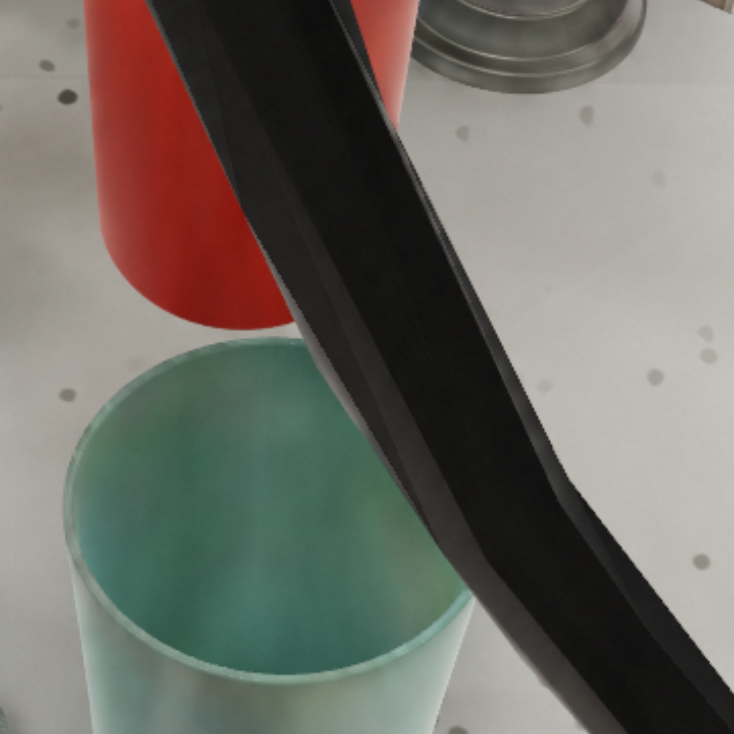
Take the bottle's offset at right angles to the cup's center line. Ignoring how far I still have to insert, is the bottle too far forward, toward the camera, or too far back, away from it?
It's too far back.
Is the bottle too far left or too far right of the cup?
left
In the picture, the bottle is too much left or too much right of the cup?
Too much left
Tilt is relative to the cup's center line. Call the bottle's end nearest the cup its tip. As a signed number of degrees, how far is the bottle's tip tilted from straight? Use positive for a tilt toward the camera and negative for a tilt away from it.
-8.5°
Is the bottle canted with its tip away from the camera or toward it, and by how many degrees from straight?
Tip away from the camera, 8.5°
